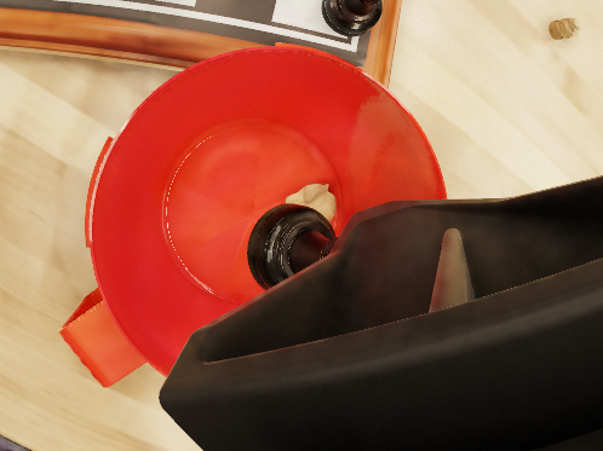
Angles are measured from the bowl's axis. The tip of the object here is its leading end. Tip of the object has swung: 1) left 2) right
1

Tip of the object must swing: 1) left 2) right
2

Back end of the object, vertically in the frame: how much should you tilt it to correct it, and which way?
3°, down

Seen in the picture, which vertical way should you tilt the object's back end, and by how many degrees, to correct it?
Down, 3°

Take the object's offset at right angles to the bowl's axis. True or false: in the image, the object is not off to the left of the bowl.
False

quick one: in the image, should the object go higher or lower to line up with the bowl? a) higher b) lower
a

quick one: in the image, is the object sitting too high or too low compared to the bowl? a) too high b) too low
b

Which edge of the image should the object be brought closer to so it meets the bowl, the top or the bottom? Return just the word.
top
